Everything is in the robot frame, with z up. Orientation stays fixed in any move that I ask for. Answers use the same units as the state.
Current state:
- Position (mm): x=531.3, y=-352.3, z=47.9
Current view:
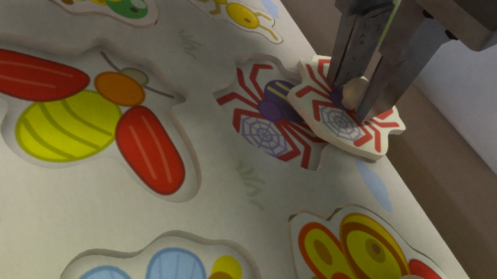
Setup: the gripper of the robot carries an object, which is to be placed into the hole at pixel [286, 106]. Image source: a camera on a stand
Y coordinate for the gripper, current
-352.3 mm
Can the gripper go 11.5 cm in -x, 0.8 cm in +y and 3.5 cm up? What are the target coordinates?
x=416.3, y=-344.3, z=82.9
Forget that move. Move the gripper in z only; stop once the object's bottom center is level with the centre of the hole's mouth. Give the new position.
x=531.3, y=-352.3, z=45.6
